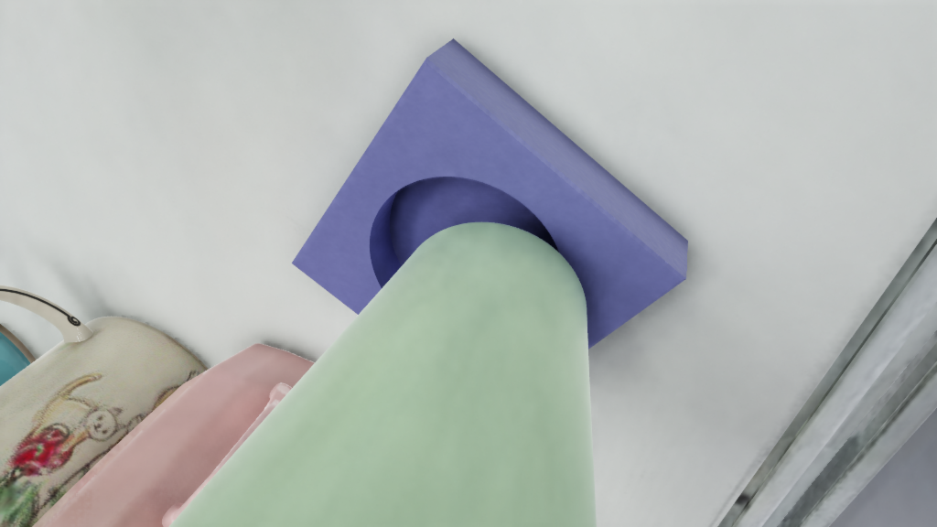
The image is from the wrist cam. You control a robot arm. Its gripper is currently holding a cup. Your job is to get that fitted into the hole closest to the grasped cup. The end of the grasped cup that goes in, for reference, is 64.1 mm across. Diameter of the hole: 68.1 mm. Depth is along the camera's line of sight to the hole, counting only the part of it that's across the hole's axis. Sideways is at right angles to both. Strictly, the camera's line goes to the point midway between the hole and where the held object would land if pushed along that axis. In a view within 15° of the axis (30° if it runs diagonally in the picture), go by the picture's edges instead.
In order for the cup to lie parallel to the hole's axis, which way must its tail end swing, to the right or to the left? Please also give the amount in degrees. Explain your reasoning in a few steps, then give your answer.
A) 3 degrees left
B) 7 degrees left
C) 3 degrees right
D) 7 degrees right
Leading end at (493, 300)
50 mm back along its center line: (453, 410)
If it were straight, that would be at (441, 409)
The difference has a component of 10.7 px to the right
At about 3.79 px/mm, that's 10.7 / 3.79 = 2.8 mm
Its tail end leans asin(2.8 / 50) = 3° that way, so its leading end points to the left
Answer: A

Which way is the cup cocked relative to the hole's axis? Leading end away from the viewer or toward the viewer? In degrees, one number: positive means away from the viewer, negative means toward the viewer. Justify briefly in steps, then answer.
If it were straight, the cup would be seen about 40° from end-on
It's seen about 38° from end-on
Its tail end leans 40 - 38 = 2° toward the viewer, so its leading end points away from the viewer
Answer: 2

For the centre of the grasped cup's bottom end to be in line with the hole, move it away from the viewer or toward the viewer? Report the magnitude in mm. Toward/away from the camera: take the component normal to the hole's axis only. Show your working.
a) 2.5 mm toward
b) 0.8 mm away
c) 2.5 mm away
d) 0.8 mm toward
Leading end at (493, 300), hole at (462, 270)
Gap along the axis ≈ 3.1 mm
Pushed straight in, it lands at (496, 295)
Its miss has a component of 5.8 px away from the viewer
Scale that way ≈ 2.33 px/mm
Offset = 5.8 / 2.33 = 2.5 mm
Answer: a

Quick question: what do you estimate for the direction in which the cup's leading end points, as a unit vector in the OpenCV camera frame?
[0.25, -0.53, 0.81]

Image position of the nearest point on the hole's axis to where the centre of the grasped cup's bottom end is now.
(459, 275)
